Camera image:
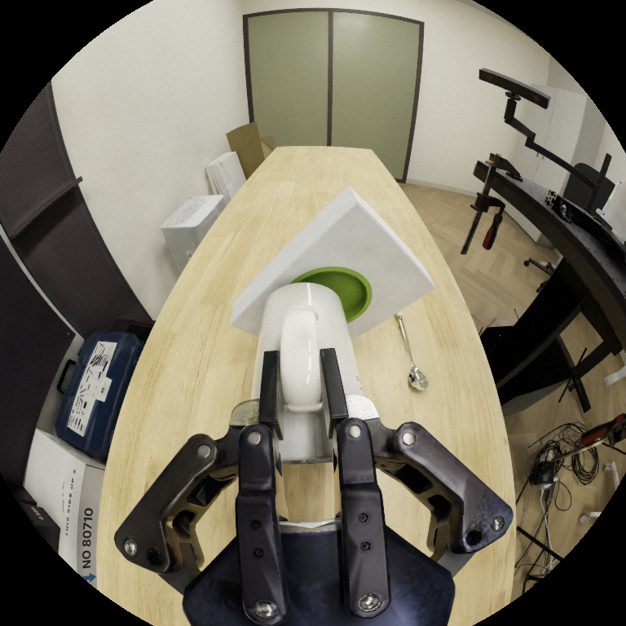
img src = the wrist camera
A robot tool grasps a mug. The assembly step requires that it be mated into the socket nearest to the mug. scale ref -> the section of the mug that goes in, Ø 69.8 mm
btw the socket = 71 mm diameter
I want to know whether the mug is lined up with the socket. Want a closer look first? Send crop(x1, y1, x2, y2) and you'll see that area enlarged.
crop(190, 220, 470, 500)
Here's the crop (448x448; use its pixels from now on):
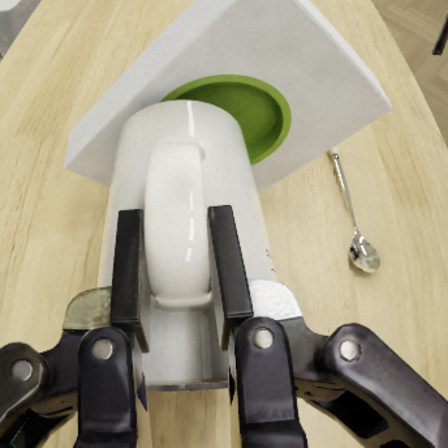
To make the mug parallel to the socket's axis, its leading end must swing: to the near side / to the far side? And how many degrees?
2° to the far side
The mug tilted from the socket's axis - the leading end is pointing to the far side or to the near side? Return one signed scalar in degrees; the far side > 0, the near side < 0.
-2
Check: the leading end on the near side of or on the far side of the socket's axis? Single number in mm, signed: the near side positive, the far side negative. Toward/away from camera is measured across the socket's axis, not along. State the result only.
-2.3
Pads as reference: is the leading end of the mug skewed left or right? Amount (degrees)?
1° right
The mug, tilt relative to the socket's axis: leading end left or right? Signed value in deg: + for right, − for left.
1
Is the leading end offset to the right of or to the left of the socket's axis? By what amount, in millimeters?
22.5 mm left
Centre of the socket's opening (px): (220,130)
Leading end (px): (180,141)
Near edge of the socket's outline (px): (217,82)
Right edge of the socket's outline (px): (283,124)
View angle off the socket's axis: 48°
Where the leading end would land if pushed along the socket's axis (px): (180,138)
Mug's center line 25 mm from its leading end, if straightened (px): (183,178)
